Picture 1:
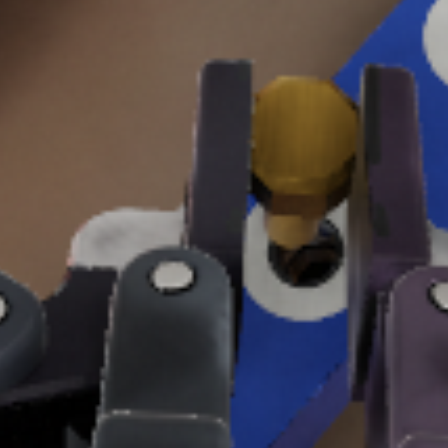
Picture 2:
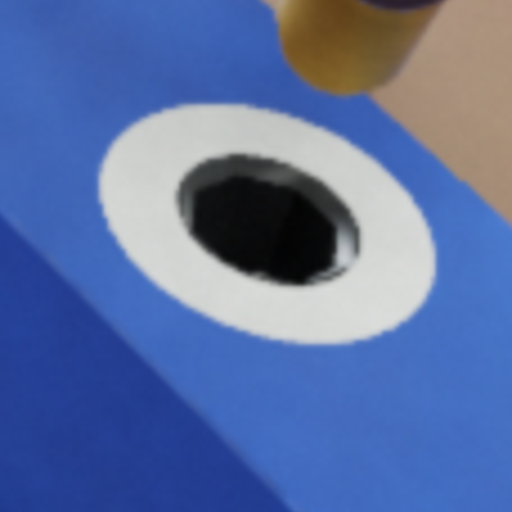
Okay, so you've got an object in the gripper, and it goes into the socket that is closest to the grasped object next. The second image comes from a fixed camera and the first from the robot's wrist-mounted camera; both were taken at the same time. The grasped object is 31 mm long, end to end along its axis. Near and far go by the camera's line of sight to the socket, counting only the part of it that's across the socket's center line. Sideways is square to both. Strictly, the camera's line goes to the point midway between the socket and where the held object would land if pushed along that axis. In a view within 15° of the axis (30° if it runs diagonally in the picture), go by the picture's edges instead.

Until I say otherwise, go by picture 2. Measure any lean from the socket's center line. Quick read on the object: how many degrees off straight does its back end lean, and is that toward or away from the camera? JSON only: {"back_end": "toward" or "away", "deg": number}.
{"back_end": "toward", "deg": 10.6}

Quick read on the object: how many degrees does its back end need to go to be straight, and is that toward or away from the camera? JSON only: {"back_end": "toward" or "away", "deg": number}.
{"back_end": "away", "deg": 10.6}

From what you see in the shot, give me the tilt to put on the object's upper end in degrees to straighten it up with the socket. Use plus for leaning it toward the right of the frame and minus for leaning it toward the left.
-7.1°
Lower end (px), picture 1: (290, 226)
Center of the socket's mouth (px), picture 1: (305, 250)
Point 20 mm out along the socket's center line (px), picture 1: (284, 209)
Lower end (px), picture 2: (329, 54)
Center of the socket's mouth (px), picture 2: (270, 219)
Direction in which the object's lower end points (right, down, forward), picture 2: [-0.33, 0.54, 0.77]
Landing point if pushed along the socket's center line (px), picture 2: (268, 214)
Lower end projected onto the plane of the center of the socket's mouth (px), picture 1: (302, 251)

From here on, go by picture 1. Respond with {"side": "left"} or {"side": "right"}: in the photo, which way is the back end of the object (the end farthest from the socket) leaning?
{"side": "right"}

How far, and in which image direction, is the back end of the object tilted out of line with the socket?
12.7° to the right
